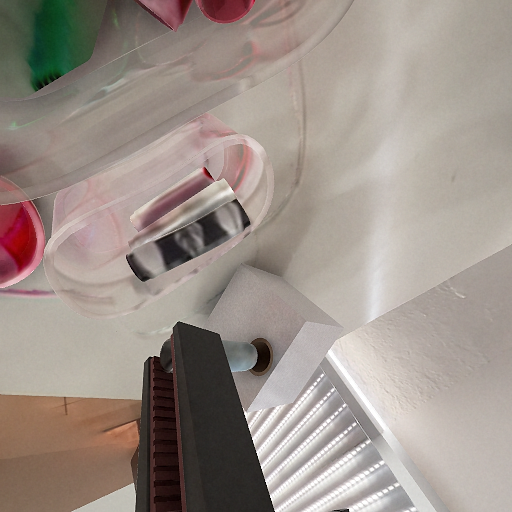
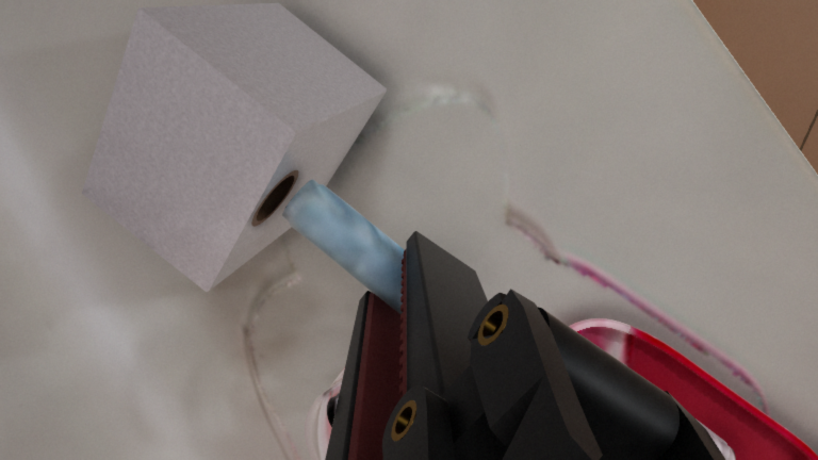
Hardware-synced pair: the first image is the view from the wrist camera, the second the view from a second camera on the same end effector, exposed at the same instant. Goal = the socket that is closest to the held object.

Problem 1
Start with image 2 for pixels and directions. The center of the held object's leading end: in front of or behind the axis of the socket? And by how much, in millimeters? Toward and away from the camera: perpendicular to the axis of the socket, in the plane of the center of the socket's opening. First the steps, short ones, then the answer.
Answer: Image 2: leading end at (296, 196), socket at (275, 198)
Image 1: leading end at (248, 356), socket at (258, 356)
Let g be the gap along the axis, d the offset away from image 2's camera, and s the offset downward in image 2
s ≈ -4.1 mm
In image 2 it looks 4.2 mm out along the axis: 0.97 g + 0.23 d = 4.2
In image 1 it looks -0.2 mm across the axis (down is positive): -0.98 d - 0.22 s = -0.2
Solving: g = 4.1 mm, d = 1.1 mm
Answer: behind, 1.1 mm
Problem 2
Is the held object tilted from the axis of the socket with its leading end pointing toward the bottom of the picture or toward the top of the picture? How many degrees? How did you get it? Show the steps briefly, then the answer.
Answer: Leading end at (296, 196)
30 mm back along its center line: (376, 260)
If it were straight, that would be at (376, 260)
The difference has a component of 0.6 px toward the bottom of the picture
At about 3.42 px/mm, that's 0.6 / 3.42 = 0.2 mm
Its tail end leans asin(0.2 / 30) = 0° that way
Answer: 0°
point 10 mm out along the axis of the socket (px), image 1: (247, 356)
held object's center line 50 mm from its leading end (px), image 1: (174, 355)
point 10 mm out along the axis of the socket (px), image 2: (302, 219)
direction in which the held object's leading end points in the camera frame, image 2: [-0.78, -0.63, -0.01]
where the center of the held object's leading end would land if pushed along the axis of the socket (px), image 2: (285, 188)
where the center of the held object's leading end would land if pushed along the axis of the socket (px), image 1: (253, 356)
